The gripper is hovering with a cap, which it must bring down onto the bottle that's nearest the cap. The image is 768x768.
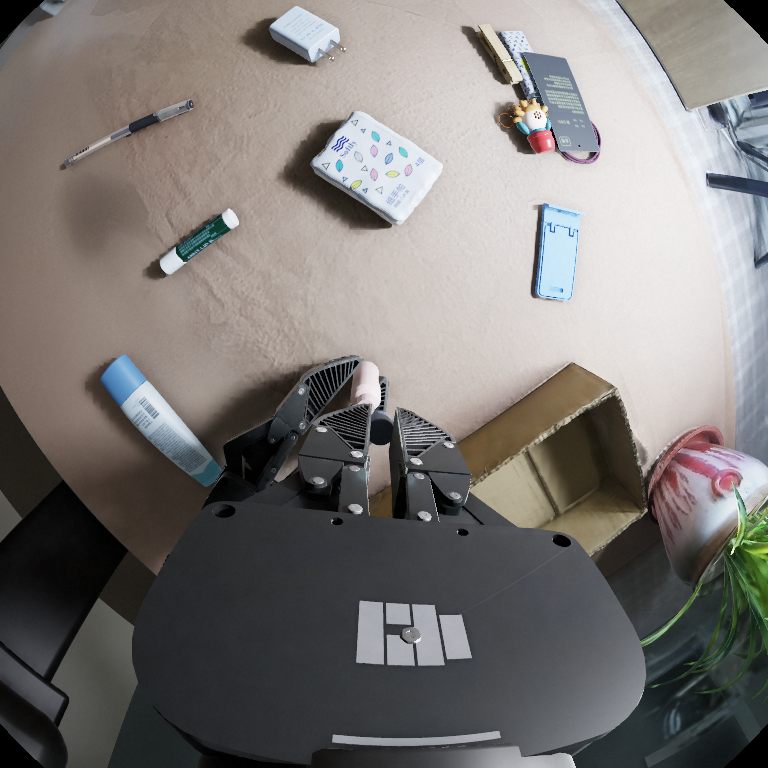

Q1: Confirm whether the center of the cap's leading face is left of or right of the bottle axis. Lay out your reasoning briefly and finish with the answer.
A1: Leading end at (380, 423), bottle at (365, 408)
Gap along the axis ≈ 26.2 mm
Pushed straight on, it lands at (378, 405)
Its miss has a component of 13.5 px right
Scale that way ≈ 1.58 px/mm
Offset = 13.5 / 1.58 = 8.5 mm
So: right
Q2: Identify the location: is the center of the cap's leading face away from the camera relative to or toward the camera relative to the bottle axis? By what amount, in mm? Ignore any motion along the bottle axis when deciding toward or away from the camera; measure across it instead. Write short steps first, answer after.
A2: Leading end at (380, 423), bottle at (365, 408)
Gap along the axis ≈ 26.2 mm
Pushed straight on, it lands at (378, 405)
Its miss has a component of 2.8 px toward the camera
Scale that way ≈ 1.45 px/mm
Offset = 2.8 / 1.45 = 1.9 mm
So: 1.9 mm toward
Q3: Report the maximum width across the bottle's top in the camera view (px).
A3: 18
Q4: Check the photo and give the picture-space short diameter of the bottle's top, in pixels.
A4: 16
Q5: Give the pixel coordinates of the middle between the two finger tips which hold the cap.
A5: (380, 428)
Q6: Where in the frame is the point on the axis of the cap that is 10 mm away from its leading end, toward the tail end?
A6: (380, 429)
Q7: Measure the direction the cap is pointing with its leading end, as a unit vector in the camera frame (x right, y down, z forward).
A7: [-0.02, -0.22, 0.98]
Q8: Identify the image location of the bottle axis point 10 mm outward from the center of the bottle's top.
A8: (365, 414)
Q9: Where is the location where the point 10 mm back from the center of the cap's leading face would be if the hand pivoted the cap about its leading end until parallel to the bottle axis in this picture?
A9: (380, 431)
